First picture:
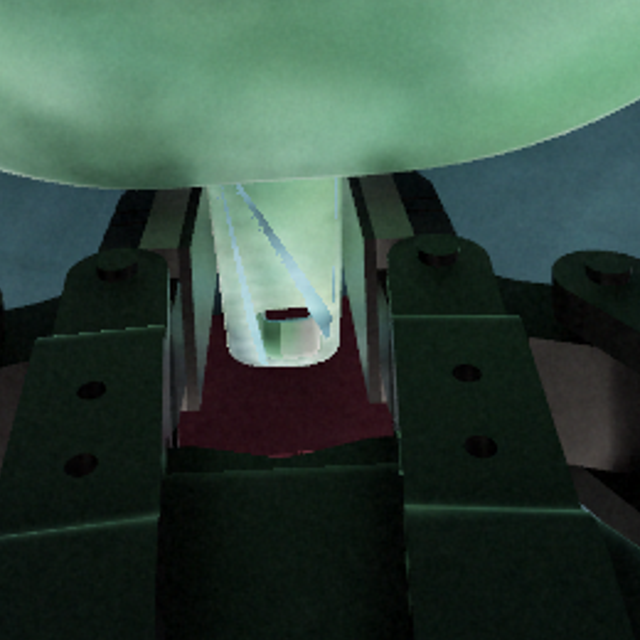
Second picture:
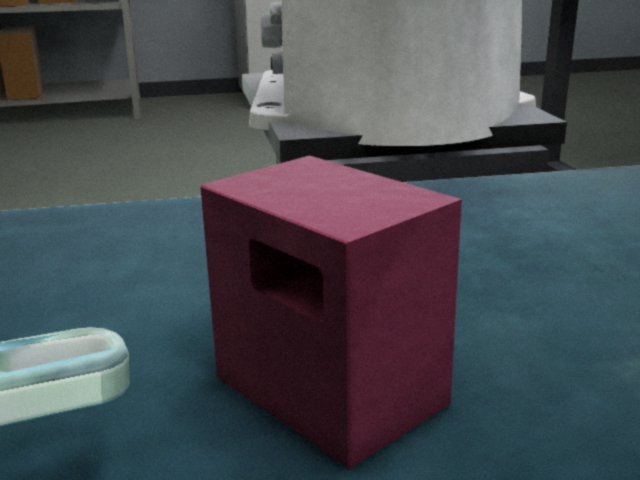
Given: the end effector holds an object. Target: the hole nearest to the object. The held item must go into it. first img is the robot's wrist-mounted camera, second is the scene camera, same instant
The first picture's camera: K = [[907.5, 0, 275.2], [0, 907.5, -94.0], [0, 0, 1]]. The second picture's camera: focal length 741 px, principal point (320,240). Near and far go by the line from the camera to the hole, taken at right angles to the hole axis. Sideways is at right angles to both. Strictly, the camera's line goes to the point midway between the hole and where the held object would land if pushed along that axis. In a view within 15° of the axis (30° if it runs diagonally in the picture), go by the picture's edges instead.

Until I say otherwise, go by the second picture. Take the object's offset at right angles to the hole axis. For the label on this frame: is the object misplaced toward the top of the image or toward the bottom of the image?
Bottom
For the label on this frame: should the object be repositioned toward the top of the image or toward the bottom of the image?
Top
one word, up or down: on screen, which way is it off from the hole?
down
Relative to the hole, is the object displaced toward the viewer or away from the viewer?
Away from the viewer
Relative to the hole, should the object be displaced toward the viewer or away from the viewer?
Toward the viewer
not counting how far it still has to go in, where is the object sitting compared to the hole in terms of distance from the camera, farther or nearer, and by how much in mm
farther, 17.5 mm
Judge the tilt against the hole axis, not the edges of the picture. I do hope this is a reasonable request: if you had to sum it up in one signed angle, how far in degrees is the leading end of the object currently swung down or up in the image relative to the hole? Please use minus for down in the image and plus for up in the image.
-11°
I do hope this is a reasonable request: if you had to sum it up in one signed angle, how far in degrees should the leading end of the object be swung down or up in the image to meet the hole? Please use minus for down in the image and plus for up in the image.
+11°
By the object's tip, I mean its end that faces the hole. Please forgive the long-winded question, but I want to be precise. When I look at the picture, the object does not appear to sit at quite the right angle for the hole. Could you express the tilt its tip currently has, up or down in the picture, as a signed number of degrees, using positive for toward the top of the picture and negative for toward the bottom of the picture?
-11°
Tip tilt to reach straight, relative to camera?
6° away from the camera.
